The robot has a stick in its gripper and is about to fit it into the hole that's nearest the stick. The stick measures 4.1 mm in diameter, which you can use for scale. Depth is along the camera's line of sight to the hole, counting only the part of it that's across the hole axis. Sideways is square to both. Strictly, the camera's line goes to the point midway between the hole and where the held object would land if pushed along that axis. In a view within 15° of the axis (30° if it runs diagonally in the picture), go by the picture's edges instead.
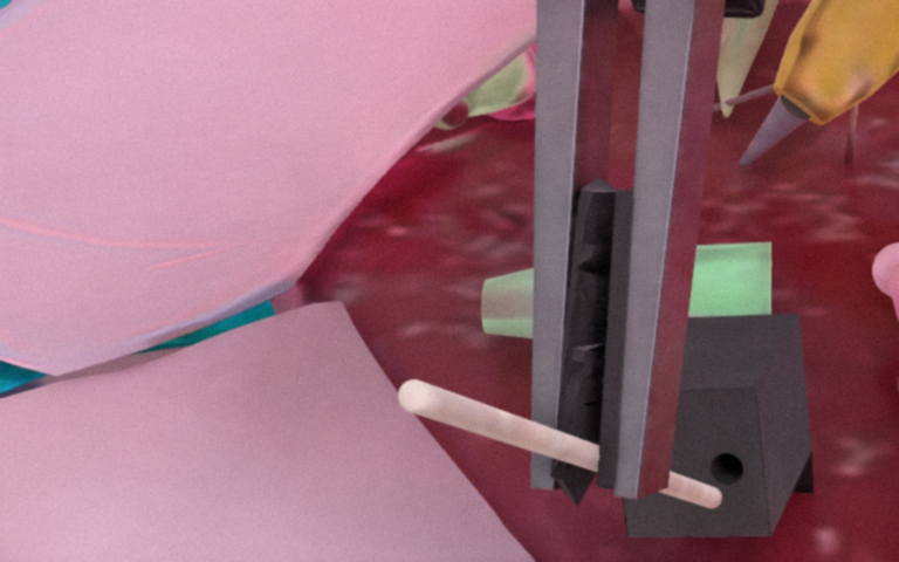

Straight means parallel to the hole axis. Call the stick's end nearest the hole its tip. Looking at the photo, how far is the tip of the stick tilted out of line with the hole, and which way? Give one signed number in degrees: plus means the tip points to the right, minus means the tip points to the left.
13°
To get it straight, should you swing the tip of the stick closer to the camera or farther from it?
closer
